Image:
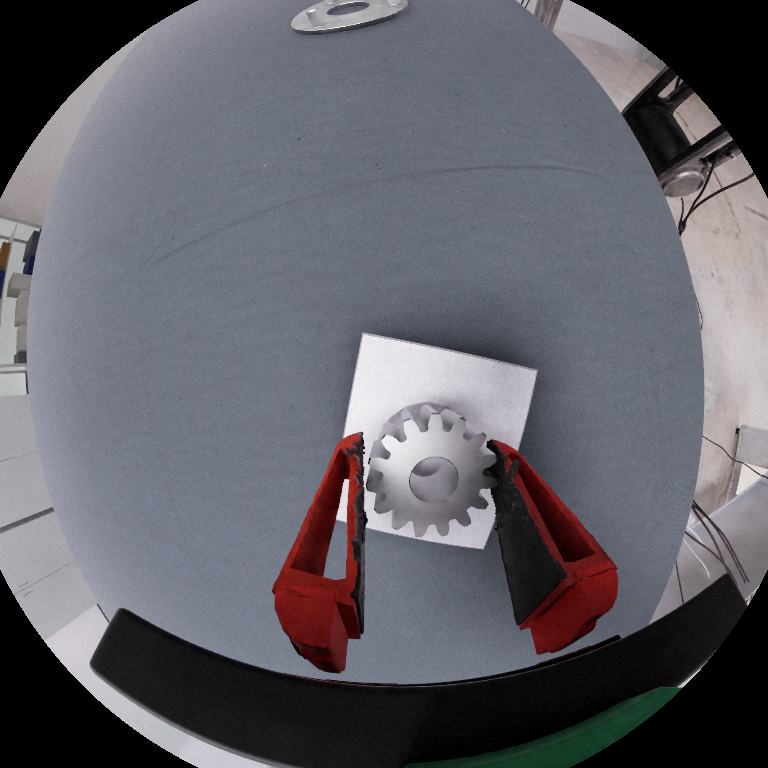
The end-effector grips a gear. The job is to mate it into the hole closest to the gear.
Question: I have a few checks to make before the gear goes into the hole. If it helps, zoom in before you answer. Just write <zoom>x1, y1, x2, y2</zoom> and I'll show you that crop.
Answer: <zoom>320, 360, 530, 570</zoom>
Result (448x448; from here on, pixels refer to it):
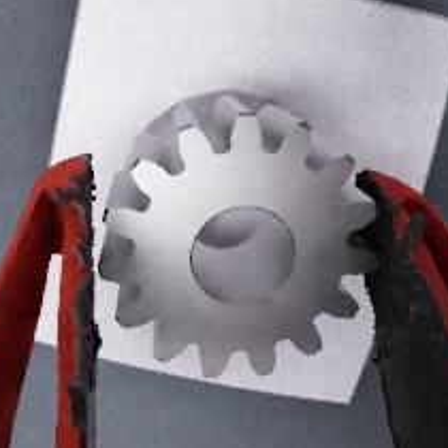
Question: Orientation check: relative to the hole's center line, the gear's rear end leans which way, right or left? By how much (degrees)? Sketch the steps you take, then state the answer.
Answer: Leading end at (223, 210)
20 mm back along its center line: (238, 244)
If it were straight, that would be at (224, 250)
The difference has a component of 14.1 px right
At about 6.5 px/mm, that's 14.1 / 6.5 = 2.2 mm
Its rear end leans asin(2.2 / 20) = 6° that way, so its leading end points left
Final answer: 6° right
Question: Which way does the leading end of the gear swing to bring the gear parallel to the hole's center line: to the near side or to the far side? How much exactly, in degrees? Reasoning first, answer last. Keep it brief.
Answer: Leading end at (223, 210)
20 mm back along its center line: (238, 244)
If it were straight, that would be at (224, 250)
The difference has a component of 4.5 px to the near side
At about 5.96 px/mm, that's 4.5 / 5.96 = 0.8 mm
Its rear end leans asin(0.8 / 20) = 2° that way, so its leading end points to the far side
Final answer: 2° to the near side
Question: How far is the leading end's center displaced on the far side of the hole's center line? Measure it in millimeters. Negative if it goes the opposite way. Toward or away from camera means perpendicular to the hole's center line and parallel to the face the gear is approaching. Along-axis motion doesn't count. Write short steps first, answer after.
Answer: Leading end at (223, 210), hole at (228, 196)
Gap along the axis ≈ 16.1 mm
Pushed straight in, it lands at (223, 186)
Its miss has a component of 10.2 px to the near side
Scale that way ≈ 4.54 px/mm
Offset = 10.2 / 4.54 = 2.2 mm
Final answer: -2.2
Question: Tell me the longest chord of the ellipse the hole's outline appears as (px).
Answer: 212
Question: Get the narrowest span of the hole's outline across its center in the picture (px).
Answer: 201
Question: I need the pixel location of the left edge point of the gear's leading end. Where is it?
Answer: (108, 216)
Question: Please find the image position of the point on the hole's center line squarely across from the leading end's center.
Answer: (229, 221)
